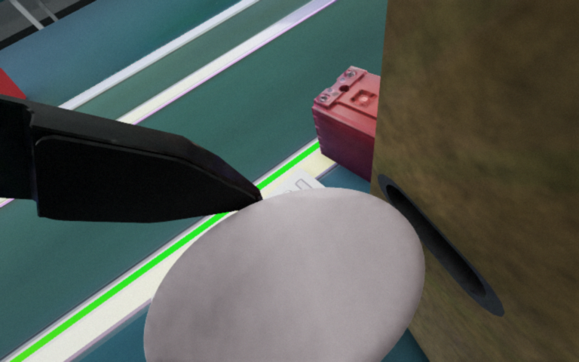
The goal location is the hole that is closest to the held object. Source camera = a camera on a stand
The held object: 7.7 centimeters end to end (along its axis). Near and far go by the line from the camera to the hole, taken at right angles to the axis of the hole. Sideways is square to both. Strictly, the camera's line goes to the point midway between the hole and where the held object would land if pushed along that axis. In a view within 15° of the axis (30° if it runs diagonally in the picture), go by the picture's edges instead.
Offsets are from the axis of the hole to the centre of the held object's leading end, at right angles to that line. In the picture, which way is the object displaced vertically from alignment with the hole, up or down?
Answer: Up
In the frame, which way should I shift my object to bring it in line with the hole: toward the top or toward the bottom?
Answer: bottom
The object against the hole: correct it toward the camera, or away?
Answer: away
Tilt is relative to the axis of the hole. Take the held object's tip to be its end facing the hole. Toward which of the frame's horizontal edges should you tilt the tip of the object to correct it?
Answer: Toward the top edge
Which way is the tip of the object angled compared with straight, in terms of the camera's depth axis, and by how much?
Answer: Toward the camera, 5.3°
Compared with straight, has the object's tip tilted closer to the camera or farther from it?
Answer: Closer to the camera.
